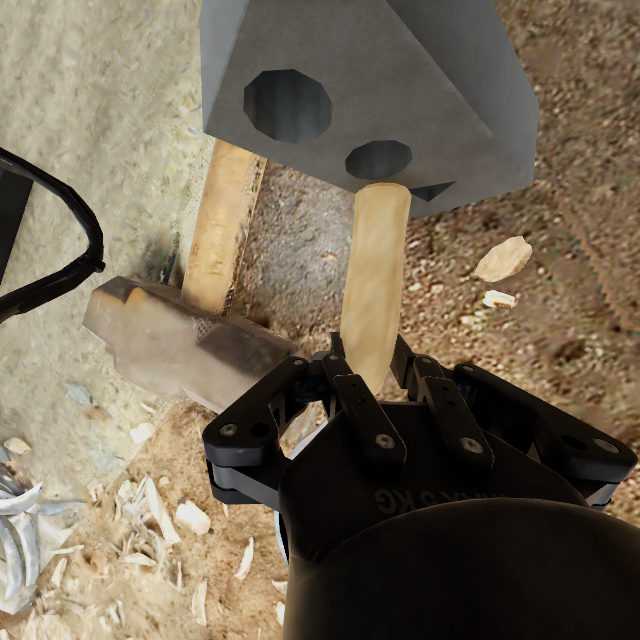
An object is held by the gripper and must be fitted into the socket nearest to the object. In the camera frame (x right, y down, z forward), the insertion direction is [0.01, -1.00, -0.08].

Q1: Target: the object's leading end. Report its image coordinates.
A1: [383, 191]

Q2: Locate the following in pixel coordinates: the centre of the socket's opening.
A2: [377, 162]

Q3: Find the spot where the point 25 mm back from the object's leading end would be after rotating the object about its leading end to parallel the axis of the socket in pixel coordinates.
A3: [381, 234]

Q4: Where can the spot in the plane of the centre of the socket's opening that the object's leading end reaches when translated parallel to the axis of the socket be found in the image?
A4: [383, 178]

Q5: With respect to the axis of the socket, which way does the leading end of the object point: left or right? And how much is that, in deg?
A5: Right, 5°

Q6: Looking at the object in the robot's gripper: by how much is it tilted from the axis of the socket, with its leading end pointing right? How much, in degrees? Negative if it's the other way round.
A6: 5

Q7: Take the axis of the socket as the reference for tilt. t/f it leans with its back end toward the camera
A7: false

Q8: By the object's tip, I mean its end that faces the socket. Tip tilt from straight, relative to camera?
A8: 5° toward the camera.

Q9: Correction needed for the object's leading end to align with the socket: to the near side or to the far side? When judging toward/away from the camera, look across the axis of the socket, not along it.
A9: Near side
